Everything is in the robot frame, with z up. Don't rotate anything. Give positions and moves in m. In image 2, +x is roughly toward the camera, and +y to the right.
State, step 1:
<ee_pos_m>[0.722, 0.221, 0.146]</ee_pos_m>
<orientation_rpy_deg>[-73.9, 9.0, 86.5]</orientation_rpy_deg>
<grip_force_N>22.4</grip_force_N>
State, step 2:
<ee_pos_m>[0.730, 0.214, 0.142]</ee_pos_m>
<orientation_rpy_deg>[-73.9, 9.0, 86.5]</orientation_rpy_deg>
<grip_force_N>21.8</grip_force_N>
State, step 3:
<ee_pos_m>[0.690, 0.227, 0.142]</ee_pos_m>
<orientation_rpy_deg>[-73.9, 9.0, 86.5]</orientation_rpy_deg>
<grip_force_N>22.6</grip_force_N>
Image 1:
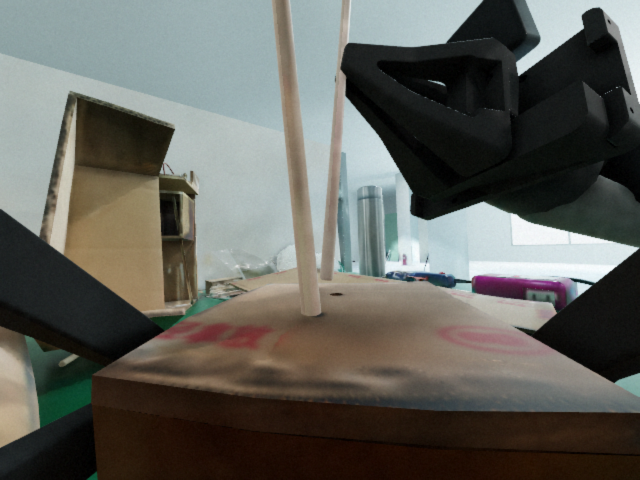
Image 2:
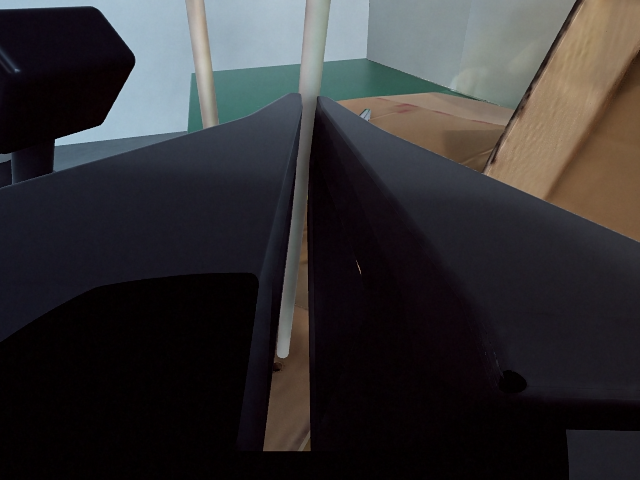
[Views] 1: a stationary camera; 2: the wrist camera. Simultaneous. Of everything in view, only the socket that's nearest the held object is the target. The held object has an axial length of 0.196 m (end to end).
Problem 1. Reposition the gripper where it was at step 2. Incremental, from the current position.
[0.040, -0.013, 0.000]
